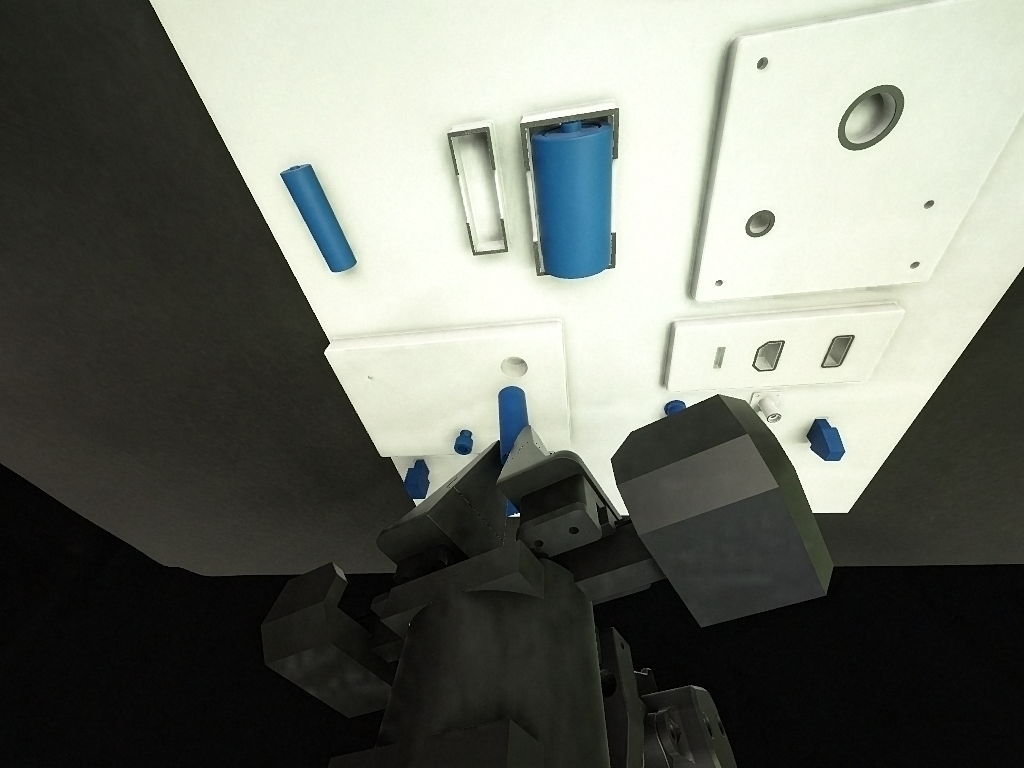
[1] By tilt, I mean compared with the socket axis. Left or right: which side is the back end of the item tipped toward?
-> Right
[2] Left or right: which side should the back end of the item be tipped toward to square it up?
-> Left
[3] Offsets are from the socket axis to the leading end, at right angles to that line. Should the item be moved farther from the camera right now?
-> No
